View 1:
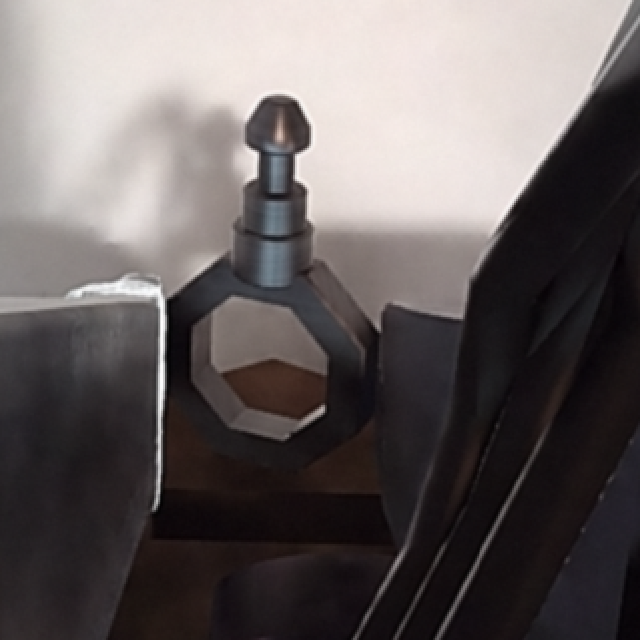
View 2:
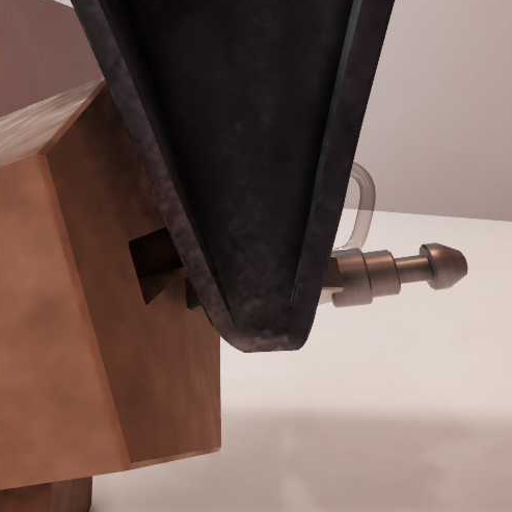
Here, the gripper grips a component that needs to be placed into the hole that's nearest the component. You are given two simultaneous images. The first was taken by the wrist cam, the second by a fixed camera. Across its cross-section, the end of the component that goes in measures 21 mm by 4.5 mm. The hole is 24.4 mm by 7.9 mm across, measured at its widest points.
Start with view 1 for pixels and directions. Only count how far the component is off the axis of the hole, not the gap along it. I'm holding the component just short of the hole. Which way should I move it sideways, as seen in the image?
Right.

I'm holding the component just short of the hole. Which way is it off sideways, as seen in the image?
Left.

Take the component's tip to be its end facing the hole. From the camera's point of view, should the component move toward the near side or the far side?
Toward the near side.

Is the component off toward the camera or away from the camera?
away from the camera

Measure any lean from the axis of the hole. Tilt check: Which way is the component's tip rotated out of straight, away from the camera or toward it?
The tip is rotated 6° toward the camera.

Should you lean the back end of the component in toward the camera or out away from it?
toward

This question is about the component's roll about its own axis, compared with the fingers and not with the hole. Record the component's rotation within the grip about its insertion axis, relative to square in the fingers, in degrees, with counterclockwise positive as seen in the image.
-25°

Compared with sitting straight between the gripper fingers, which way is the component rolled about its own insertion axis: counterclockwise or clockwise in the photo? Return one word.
clockwise

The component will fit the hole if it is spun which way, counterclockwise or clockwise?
counterclockwise
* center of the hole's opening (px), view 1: (275, 516)
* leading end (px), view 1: (263, 454)
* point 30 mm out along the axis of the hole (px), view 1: (290, 240)
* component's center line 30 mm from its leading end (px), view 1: (276, 167)
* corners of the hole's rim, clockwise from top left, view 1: (151, 488), (399, 495), (405, 546), (146, 539)
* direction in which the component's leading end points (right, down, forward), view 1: [-0.05, 0.89, 0.45]
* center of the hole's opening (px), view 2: (165, 255)
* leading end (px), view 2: (194, 297)
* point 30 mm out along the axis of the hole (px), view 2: (371, 198)
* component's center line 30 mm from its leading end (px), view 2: (409, 269)
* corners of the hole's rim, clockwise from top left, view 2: (127, 242), (178, 221), (191, 264), (145, 306)
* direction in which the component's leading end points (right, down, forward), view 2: [-0.95, 0.19, 0.24]
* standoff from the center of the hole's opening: 2.1 mm
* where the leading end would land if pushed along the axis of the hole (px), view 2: (181, 300)
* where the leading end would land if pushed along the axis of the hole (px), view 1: (262, 471)
